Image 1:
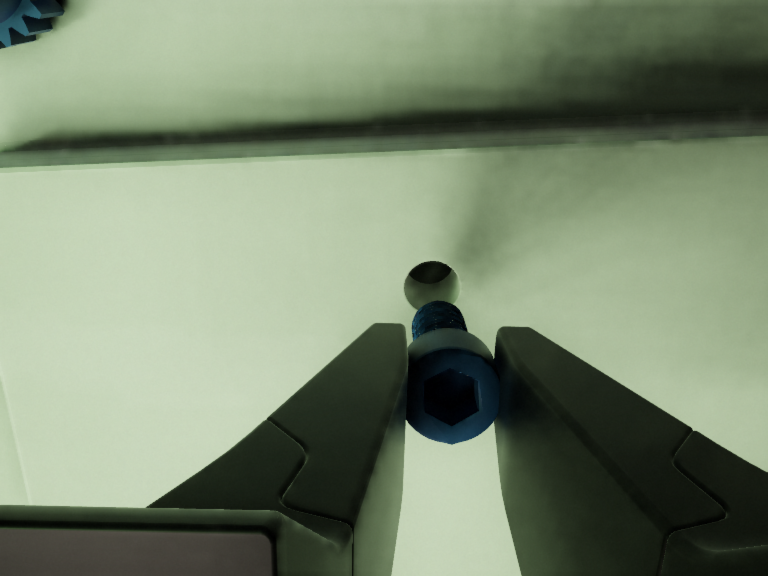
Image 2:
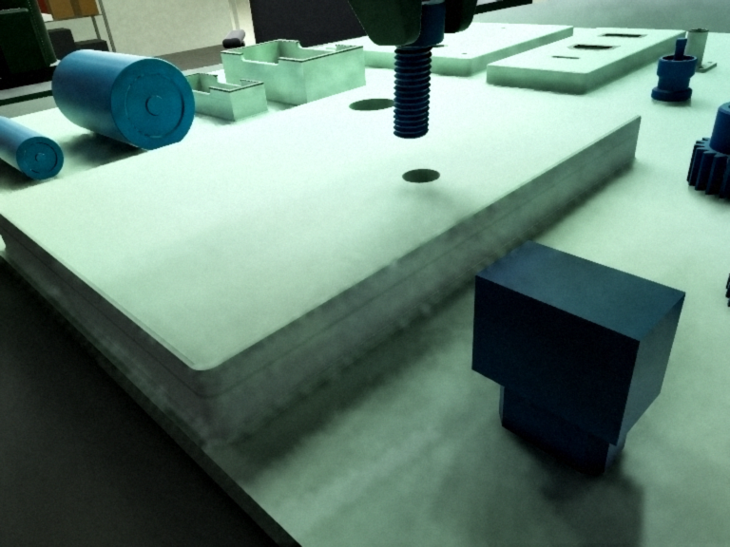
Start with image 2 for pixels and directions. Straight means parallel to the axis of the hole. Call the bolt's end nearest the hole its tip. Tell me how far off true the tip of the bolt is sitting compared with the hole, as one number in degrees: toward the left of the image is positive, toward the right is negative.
3°
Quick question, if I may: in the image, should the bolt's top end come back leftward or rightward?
It should come back 3° leftward.
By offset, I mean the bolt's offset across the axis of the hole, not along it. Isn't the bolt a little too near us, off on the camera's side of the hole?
No
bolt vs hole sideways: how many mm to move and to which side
2.1 mm, right
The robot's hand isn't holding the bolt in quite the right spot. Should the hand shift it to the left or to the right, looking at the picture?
It should shift it to the right.
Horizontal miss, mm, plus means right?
-2.1 mm
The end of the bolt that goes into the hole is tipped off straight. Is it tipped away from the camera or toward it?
away
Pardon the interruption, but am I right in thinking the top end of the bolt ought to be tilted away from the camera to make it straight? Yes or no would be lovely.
Yes
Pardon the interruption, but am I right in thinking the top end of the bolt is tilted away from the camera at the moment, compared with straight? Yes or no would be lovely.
No
